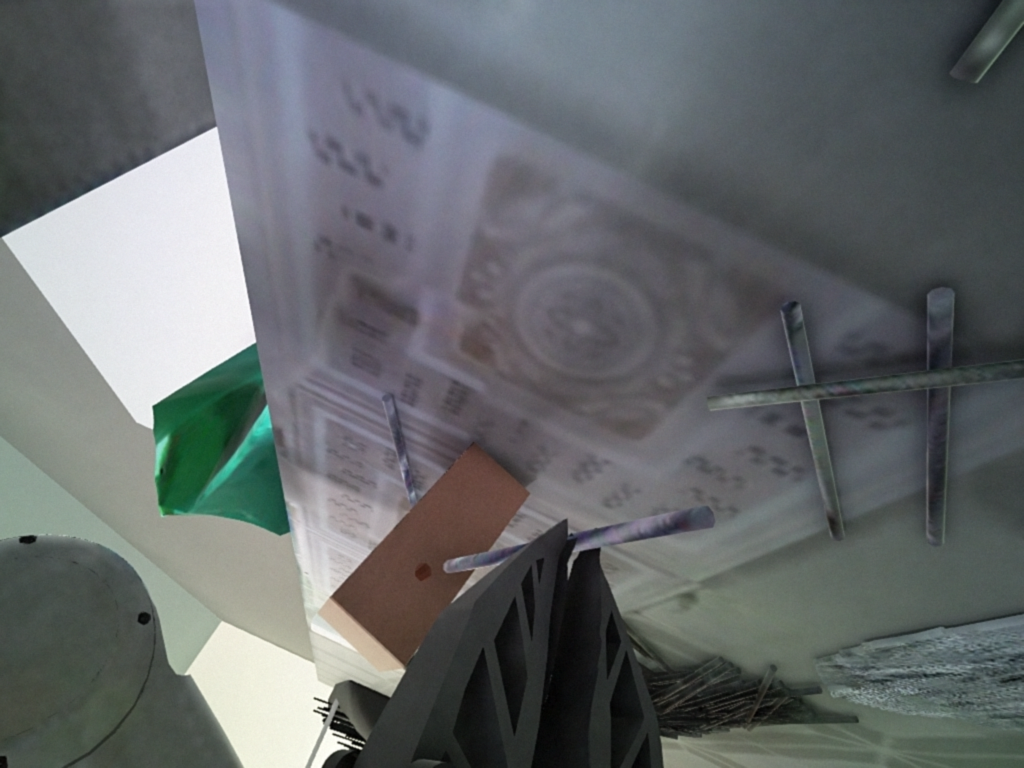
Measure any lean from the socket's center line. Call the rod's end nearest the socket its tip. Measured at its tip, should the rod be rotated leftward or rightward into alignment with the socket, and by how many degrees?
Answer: Rightward, 10.6°
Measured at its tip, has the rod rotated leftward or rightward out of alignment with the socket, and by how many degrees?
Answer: Leftward, 10.6°
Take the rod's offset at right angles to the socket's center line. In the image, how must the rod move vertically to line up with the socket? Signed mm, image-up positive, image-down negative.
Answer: +1.7 mm
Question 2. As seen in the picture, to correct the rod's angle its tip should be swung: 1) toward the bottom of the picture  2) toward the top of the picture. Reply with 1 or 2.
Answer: 1
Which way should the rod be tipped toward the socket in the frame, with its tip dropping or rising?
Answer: dropping
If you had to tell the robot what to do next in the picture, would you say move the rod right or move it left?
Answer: I'd say move it left.
